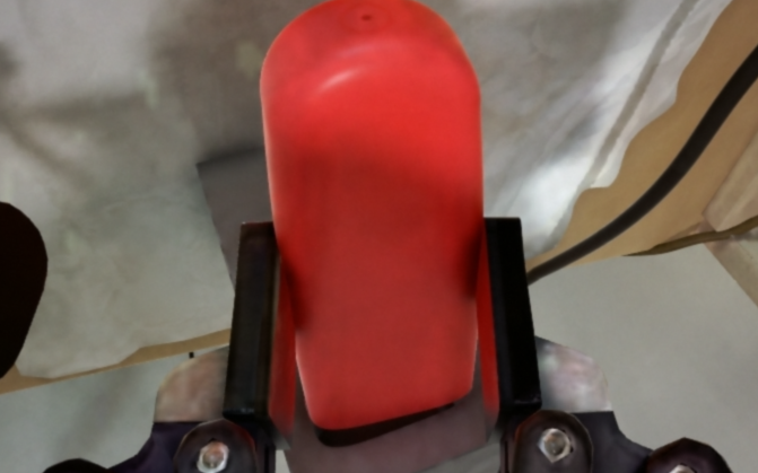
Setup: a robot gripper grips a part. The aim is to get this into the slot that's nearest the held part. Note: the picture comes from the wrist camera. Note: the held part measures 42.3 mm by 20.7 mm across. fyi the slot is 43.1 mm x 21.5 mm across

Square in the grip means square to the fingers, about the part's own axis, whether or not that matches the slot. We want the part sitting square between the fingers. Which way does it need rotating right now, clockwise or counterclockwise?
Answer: It needs rotating clockwise, by 12°.
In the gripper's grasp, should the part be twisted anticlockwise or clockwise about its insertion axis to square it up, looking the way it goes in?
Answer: Clockwise
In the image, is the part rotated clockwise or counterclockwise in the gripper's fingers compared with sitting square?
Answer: counterclockwise
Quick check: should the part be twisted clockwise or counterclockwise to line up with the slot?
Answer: counterclockwise
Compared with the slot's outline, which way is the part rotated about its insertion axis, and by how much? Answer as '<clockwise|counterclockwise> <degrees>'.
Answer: clockwise 8
